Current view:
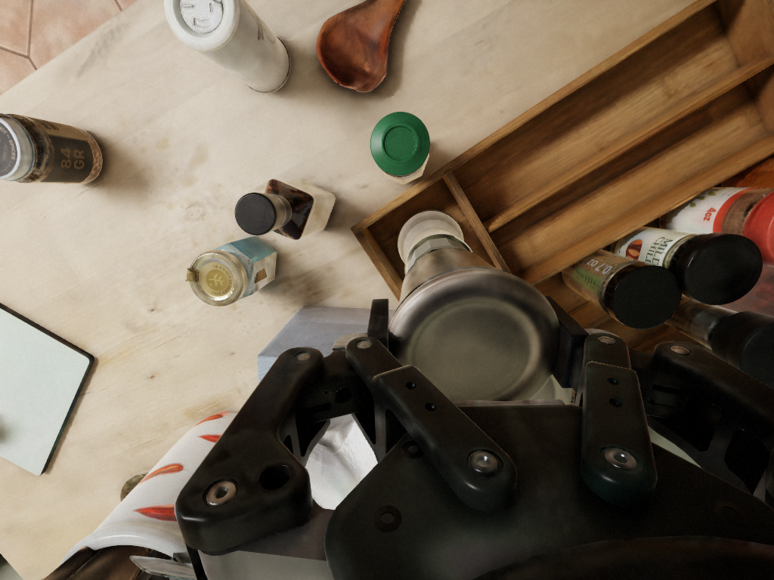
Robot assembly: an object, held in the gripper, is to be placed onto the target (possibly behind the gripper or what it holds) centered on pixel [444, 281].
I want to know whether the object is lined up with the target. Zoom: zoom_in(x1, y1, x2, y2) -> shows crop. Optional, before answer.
zoom_in(380, 200, 570, 390)
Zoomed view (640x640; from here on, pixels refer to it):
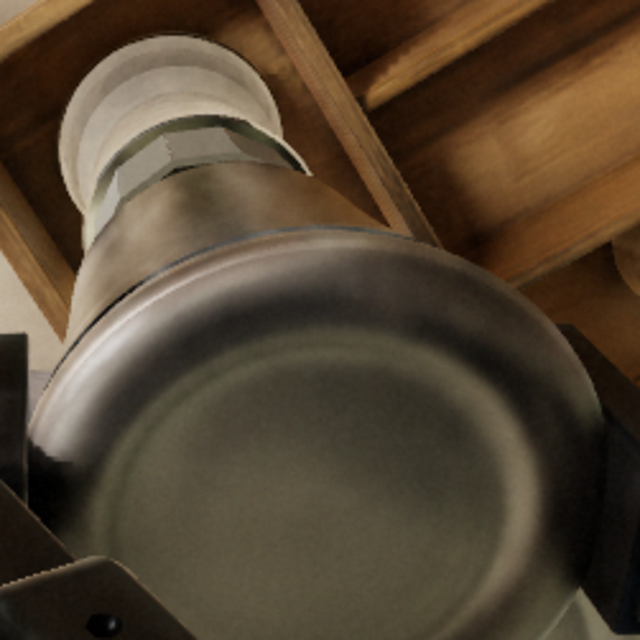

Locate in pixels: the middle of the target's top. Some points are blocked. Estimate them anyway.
[218, 275]

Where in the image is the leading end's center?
[230, 312]

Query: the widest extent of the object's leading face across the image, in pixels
323 px

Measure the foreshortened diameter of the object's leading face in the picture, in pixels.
289 px

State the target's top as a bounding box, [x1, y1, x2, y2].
[94, 151, 343, 392]

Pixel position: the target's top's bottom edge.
[213, 394]

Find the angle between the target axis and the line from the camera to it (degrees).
14°

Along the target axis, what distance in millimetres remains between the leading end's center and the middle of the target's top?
Unclear from nearly end-on: about 9 to 32 mm. A look from the side would settle it.

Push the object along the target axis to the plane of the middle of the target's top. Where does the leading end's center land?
[216, 275]

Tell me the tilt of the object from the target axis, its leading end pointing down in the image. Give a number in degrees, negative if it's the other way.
-7

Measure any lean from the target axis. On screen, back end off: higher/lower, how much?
Lower, 7°

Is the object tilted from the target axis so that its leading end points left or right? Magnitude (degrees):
Left, 3°

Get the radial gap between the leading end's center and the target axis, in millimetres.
0.4 mm
